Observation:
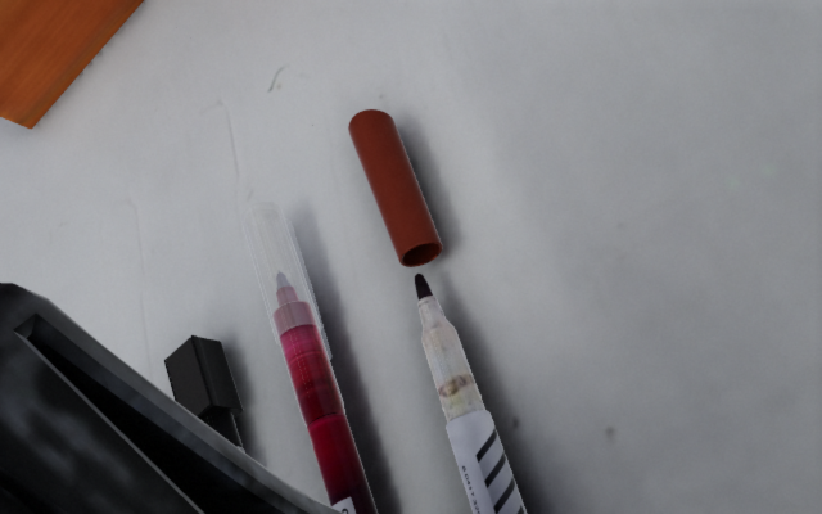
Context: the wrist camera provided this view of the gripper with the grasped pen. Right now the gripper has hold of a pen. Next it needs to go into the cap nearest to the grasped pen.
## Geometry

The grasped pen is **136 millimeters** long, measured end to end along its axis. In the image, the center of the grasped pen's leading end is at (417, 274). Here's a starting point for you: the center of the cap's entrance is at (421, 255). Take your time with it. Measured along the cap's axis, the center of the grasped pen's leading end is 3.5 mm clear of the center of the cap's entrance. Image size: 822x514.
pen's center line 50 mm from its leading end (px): (488, 481)
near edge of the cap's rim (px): (418, 246)
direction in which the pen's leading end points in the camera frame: [-0.29, -0.84, 0.46]
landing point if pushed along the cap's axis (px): (412, 261)
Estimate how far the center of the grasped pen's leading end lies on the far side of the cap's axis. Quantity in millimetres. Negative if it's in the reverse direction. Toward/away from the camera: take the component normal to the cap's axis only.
+2
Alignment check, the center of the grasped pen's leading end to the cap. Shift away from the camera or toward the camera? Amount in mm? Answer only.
toward, 2 mm
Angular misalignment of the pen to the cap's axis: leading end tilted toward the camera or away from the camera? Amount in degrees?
0°
